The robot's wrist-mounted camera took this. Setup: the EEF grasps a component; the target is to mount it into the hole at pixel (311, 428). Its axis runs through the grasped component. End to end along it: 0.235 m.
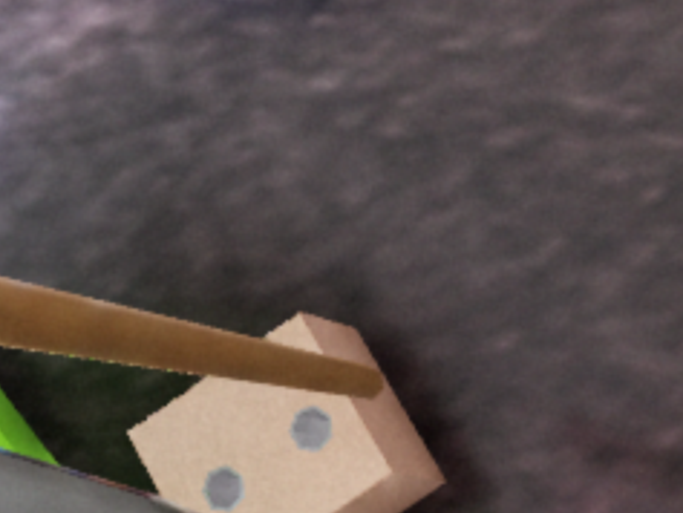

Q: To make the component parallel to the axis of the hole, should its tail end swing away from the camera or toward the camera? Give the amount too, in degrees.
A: 0°
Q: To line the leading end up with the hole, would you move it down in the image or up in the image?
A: Down
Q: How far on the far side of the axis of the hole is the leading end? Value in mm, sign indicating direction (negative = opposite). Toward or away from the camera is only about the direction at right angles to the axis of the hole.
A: -15.8
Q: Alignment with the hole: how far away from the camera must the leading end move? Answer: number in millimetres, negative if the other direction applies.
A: +15.8
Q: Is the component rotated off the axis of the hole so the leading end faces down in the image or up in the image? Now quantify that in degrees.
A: Up, 1°
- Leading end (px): (367, 383)
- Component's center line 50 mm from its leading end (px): (221, 354)
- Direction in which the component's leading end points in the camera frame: [0.37, 0.22, 0.90]
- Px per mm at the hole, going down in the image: 7.2
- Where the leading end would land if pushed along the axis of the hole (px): (426, 398)
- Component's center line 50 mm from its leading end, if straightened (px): (225, 347)
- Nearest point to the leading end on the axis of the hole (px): (245, 416)
